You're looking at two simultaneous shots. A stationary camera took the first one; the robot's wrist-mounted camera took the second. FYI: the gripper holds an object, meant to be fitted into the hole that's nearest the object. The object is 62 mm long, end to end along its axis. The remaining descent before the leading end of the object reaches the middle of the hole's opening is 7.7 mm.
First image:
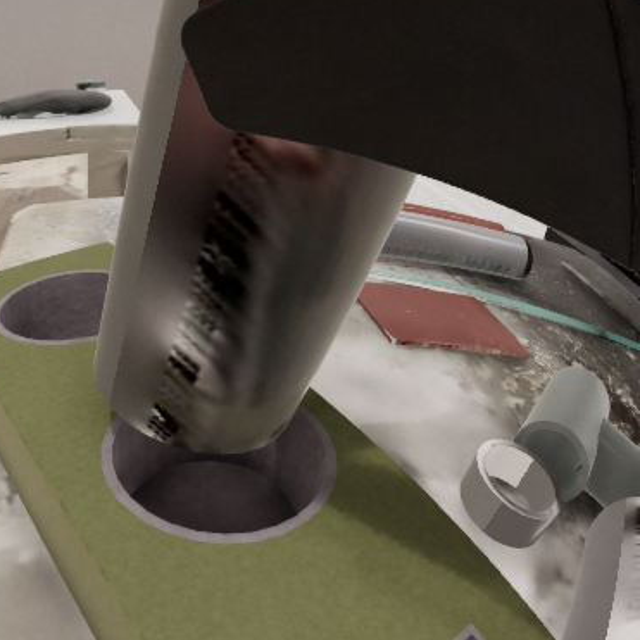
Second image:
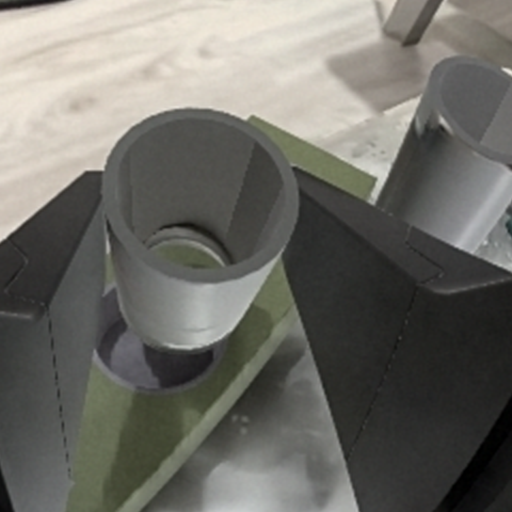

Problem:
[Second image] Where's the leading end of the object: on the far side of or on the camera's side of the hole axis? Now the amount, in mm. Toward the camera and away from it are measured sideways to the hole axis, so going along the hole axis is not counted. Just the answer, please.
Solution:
Far side, 7.0 mm
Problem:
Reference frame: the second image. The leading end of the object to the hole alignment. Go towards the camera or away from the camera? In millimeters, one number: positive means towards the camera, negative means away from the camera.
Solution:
+7.0
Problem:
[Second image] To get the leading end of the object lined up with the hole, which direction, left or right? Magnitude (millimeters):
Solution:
Left, 6.1 mm
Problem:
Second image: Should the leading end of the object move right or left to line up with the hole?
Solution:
Left
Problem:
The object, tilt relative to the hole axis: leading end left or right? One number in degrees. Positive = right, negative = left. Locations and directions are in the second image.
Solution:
-1
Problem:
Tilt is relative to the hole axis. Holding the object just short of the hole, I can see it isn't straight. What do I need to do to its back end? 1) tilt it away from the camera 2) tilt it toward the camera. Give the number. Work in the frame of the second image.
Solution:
1
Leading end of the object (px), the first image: (196, 378)
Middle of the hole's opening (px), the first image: (221, 447)
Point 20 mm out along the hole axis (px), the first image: (232, 343)
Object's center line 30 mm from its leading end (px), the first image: (254, 214)
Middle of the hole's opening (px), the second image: (156, 329)
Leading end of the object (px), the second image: (180, 294)
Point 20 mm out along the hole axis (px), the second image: (156, 292)
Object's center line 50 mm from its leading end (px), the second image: (195, 218)
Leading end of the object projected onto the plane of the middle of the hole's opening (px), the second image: (179, 308)
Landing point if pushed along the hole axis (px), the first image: (194, 414)
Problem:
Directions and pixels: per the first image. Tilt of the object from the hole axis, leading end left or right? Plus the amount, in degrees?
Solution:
Left, 13°
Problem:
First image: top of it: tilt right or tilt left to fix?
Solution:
left
